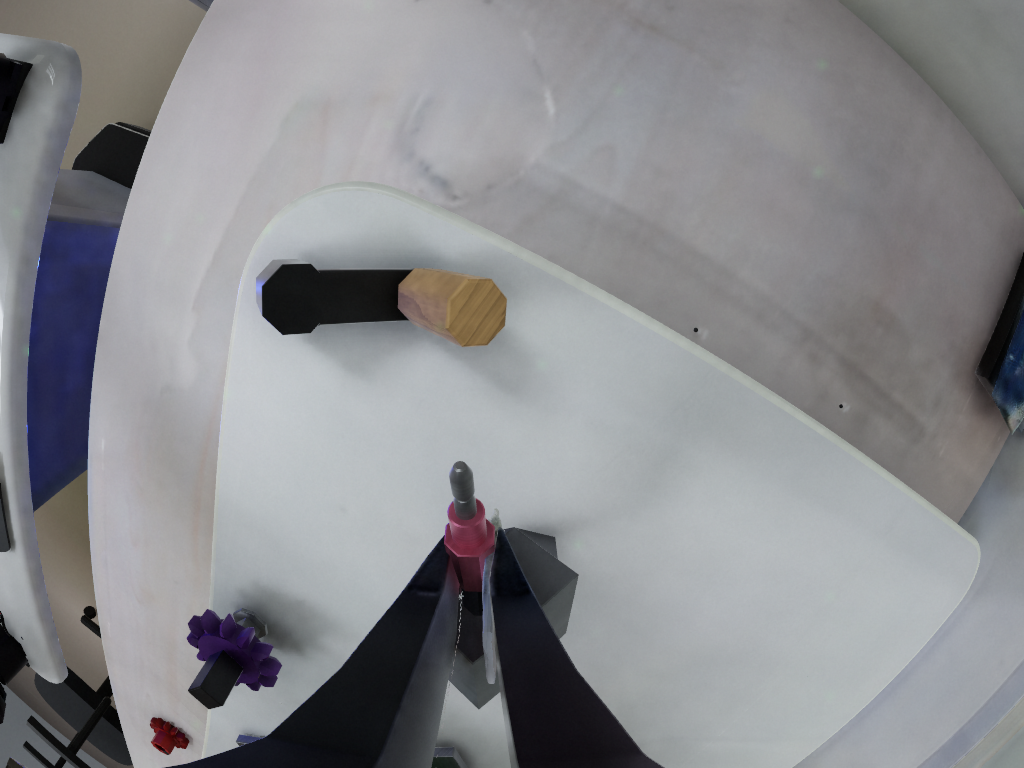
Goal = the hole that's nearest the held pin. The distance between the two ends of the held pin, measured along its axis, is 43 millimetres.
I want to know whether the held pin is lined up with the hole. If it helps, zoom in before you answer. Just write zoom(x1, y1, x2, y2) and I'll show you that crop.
zoom(350, 470, 570, 690)
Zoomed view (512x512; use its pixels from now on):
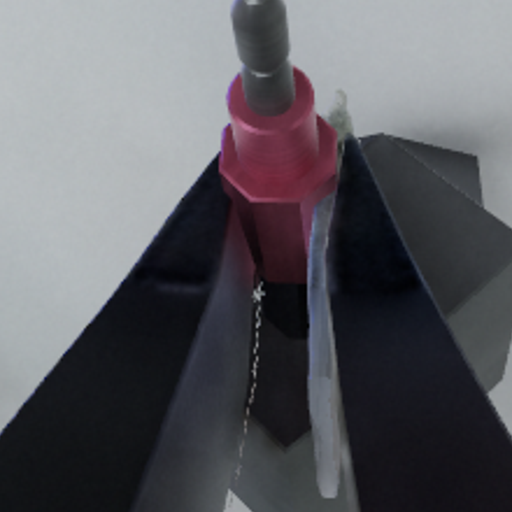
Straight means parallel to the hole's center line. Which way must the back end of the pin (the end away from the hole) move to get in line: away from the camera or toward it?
Away from the camera
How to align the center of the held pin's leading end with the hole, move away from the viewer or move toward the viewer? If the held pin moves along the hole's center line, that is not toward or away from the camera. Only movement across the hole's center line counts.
toward
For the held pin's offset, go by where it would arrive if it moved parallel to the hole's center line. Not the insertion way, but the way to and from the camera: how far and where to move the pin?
2.5 mm closer to the camera
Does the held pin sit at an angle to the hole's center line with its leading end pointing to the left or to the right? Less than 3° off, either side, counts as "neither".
neither
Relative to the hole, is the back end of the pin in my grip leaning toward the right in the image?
No
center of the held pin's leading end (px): [291, 238]
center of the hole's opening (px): [316, 288]
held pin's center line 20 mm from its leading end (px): [277, 146]
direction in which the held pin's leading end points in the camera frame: [0.00, 0.72, 0.70]
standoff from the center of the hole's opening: 6.0 mm
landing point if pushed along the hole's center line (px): [293, 270]
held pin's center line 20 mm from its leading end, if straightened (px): [282, 109]
